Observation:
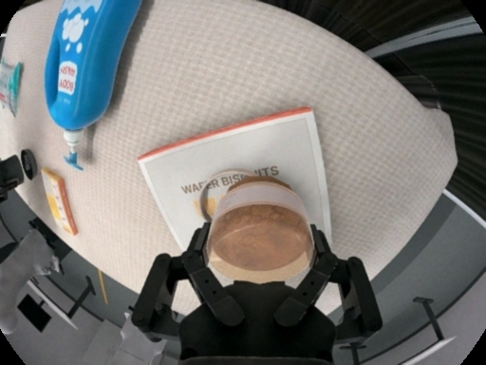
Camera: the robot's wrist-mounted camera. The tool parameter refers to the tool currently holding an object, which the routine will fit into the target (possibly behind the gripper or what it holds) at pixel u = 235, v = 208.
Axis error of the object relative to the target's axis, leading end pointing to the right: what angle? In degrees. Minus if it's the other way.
-4
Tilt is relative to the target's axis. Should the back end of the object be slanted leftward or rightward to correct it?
It should be slanted leftward.
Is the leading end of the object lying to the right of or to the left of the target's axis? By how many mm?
24.5 mm right
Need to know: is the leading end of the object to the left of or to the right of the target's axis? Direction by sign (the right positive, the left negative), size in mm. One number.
24.5
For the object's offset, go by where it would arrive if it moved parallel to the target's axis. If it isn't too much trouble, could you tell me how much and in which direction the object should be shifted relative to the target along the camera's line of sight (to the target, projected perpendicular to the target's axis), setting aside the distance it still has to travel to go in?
10.5 mm away from the camera
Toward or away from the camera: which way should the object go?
Away from the camera
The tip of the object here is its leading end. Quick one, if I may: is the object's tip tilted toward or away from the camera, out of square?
Toward
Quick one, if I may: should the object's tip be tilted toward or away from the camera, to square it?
Away
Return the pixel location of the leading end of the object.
[259, 208]
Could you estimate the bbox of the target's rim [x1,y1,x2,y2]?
[200, 174, 272, 236]
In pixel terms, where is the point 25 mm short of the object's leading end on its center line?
[260, 226]
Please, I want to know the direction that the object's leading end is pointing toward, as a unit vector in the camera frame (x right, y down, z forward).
[0.06, -0.53, 0.84]
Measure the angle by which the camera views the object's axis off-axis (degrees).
40
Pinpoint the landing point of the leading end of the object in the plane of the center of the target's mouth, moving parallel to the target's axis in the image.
[260, 204]
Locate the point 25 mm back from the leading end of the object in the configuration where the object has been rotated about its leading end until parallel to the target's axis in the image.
[258, 223]
